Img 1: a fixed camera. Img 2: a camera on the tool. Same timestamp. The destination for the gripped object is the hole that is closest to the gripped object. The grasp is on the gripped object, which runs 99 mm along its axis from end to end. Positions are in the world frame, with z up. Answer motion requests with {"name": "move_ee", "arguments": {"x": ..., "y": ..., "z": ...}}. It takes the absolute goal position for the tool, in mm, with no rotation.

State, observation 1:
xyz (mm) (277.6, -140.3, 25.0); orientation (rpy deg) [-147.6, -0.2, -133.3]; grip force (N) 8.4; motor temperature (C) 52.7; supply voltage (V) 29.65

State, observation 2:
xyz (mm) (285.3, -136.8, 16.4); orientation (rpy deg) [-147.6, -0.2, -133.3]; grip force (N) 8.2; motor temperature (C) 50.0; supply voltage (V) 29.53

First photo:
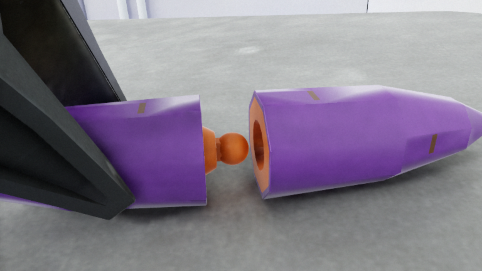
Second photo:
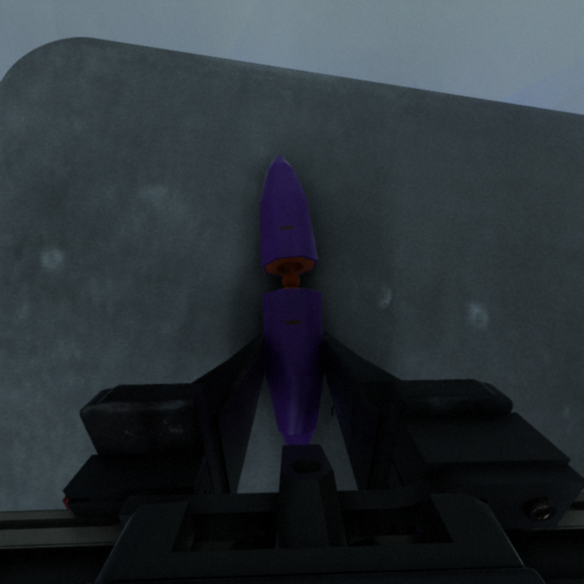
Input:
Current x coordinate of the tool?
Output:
285.3
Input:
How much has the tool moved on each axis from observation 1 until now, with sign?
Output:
(7.7, 3.5, -8.6)
